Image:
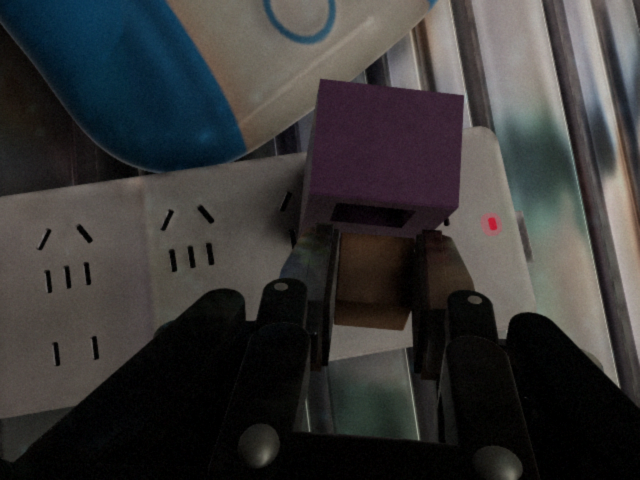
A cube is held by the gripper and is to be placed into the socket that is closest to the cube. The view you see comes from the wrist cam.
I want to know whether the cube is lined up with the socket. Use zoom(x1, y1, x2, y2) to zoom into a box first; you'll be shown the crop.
zoom(270, 180, 450, 360)
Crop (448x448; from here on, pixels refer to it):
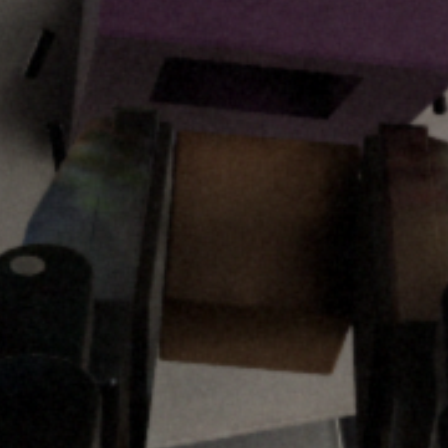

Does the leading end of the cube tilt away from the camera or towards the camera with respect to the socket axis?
Away

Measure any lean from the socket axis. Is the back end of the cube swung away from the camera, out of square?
No

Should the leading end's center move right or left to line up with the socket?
Left

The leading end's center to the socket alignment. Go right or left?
Left

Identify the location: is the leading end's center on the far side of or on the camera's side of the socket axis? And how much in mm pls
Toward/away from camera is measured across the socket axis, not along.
3.6 mm to the far side

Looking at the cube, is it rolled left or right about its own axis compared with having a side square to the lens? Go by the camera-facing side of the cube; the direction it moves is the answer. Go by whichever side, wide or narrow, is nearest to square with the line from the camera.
Right

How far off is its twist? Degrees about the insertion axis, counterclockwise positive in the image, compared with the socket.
+5

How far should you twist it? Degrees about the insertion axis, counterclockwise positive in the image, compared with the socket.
-5
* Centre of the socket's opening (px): [251, 89]
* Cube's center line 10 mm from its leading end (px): [256, 257]
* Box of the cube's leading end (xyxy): [170, 127, 361, 216]
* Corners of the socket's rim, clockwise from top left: [166, 55], [364, 76], [327, 119], [148, 101]
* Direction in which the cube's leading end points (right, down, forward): [0.09, -0.90, 0.43]
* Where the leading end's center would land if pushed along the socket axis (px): [267, 98]
